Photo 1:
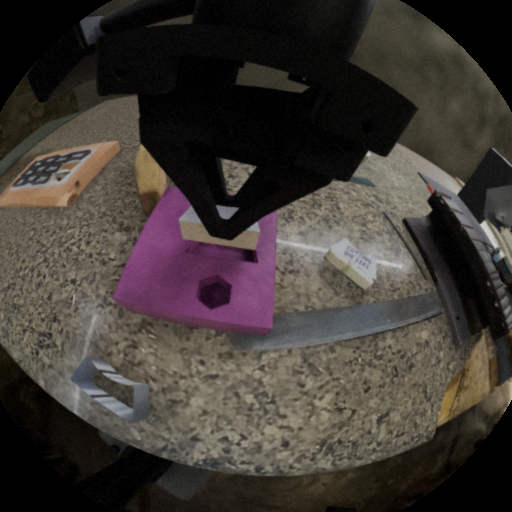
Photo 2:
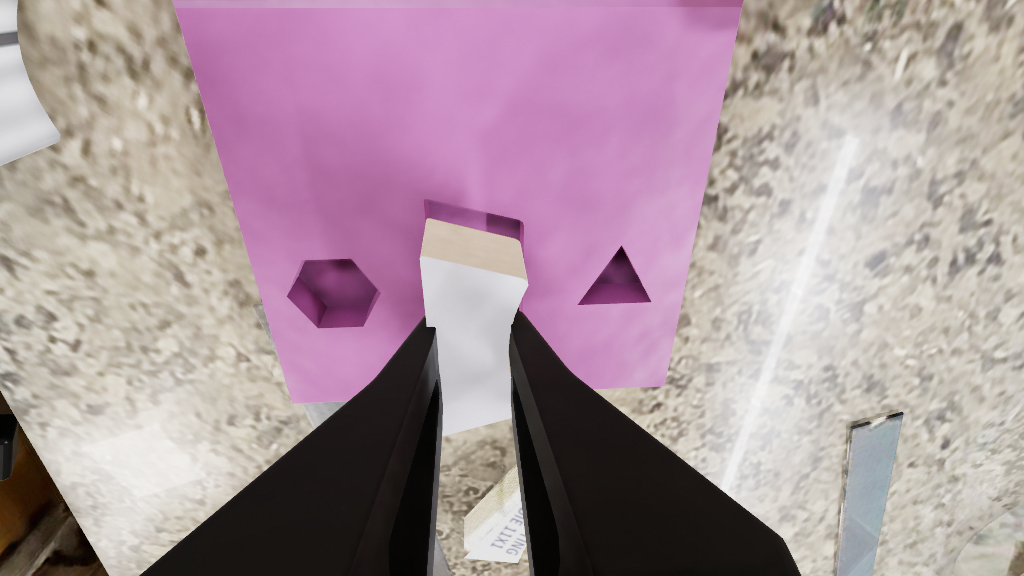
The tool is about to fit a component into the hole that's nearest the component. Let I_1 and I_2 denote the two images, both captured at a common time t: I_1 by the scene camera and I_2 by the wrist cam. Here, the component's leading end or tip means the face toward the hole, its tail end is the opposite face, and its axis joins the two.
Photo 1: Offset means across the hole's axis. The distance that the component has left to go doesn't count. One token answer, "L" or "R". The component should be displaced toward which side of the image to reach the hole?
R
